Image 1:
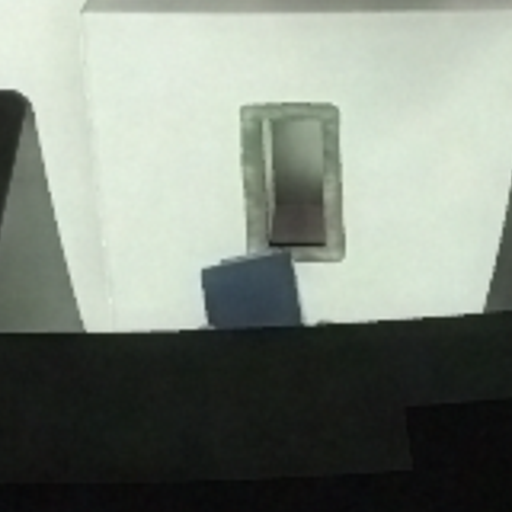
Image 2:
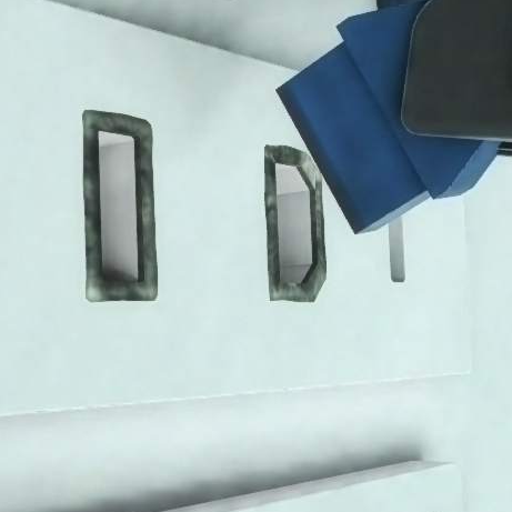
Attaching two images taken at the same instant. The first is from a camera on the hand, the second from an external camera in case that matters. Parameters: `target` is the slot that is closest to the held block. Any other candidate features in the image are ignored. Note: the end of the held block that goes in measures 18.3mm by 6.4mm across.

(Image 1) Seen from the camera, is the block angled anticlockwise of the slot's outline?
Yes

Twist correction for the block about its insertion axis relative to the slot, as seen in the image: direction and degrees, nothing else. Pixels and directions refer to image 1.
clockwise 11°

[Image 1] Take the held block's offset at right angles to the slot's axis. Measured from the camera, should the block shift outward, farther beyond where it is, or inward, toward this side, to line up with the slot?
Outward

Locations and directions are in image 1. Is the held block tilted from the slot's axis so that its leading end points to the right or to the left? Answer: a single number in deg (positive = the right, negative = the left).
-2

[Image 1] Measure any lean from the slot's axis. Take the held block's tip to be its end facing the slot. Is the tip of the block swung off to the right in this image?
No.

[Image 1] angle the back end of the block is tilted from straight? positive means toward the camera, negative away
+25°

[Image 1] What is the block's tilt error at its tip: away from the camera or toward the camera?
The tip is off by 25° away from the camera.
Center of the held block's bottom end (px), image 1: (267, 333)
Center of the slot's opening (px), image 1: (294, 185)
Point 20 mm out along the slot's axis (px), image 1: (281, 277)
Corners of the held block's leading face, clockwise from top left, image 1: (219, 260), (278, 247), (314, 404), (256, 416)
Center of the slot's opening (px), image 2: (121, 206)
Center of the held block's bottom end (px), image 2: (326, 160)
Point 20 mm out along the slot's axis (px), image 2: (242, 188)
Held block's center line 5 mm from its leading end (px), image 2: (362, 137)
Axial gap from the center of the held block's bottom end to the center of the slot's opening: 33 mm
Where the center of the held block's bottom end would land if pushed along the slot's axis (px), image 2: (118, 194)
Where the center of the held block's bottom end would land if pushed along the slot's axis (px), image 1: (289, 174)
